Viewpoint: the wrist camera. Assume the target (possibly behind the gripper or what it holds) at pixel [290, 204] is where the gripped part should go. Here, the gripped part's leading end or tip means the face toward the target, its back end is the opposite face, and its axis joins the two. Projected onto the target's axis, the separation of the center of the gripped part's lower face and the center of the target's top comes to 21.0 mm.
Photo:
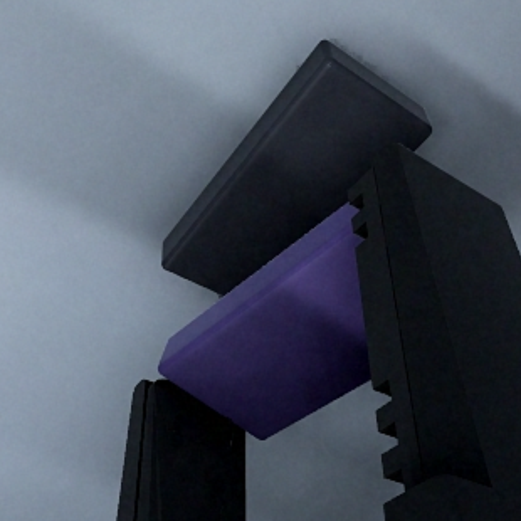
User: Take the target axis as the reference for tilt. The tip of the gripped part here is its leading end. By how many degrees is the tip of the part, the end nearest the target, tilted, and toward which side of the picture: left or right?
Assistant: 14° to the right
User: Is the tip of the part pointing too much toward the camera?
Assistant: No
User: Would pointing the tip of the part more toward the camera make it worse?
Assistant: No
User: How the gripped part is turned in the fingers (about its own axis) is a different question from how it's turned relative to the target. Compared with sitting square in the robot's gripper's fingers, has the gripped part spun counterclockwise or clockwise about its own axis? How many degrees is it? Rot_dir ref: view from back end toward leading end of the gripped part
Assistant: clockwise, 6 deg
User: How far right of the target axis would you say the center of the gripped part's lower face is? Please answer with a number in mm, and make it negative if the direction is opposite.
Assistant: 2.0
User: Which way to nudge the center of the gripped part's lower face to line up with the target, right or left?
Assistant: left
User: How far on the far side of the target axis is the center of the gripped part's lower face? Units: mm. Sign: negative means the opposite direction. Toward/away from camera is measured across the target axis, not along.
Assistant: 1.0
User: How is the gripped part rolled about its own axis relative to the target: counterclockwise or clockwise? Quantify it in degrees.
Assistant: clockwise, 6 deg
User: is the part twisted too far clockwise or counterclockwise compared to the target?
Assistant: clockwise
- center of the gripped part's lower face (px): [321, 305]
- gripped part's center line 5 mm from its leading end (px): [316, 332]
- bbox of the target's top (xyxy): [157, 55, 438, 317]
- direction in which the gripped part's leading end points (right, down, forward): [0.12, -0.68, 0.72]
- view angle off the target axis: 37 deg
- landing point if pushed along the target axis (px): [305, 207]
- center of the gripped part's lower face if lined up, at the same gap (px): [305, 302]
